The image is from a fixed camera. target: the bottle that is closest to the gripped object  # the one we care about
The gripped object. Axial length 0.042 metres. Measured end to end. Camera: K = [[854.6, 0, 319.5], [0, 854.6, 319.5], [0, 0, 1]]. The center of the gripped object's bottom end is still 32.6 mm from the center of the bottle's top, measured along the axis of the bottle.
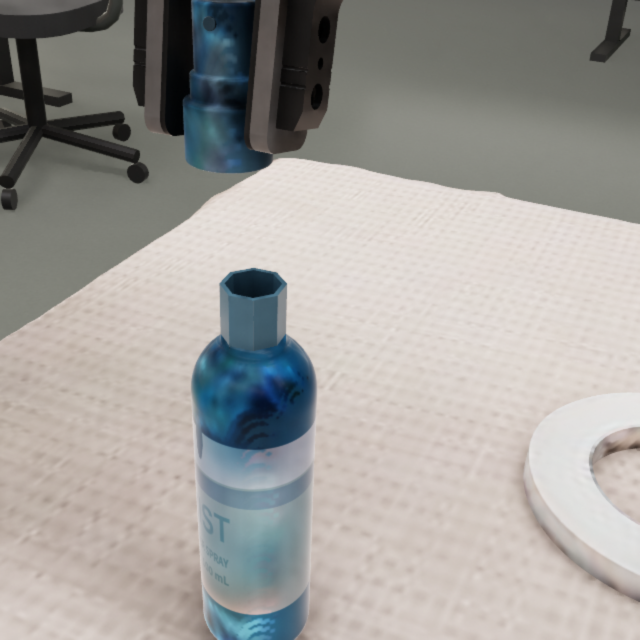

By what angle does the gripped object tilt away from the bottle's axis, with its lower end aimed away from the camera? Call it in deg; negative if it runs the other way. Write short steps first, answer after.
If it were straight, the gripped object would be seen about 70° from end-on
It's seen about 73° from end-on
Its rear end leans 73 - 70 = 3° farther from the camera, so its lower end points closer to the camera
So: -3

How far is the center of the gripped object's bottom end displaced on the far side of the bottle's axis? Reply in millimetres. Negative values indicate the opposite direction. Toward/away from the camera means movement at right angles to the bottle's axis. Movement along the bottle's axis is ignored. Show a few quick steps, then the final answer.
Lower end at [229, 161], bottle at [253, 283]
Gap along the axis ≈ 32.6 mm
Pushed straight on, it lands at [231, 267]
Its miss has a component of 15.3 px farther from the camera
Scale that way ≈ 1.63 px/mm
Offset = 15.3 / 1.63 = 9.4 mm
So: 9.4

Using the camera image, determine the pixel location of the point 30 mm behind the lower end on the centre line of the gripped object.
[228, 47]

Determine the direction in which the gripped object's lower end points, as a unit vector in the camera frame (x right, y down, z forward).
[-0.04, 0.89, 0.46]

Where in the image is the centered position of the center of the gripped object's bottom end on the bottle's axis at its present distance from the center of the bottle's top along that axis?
[252, 174]

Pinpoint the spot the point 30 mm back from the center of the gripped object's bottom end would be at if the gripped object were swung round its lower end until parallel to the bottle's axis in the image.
[227, 48]
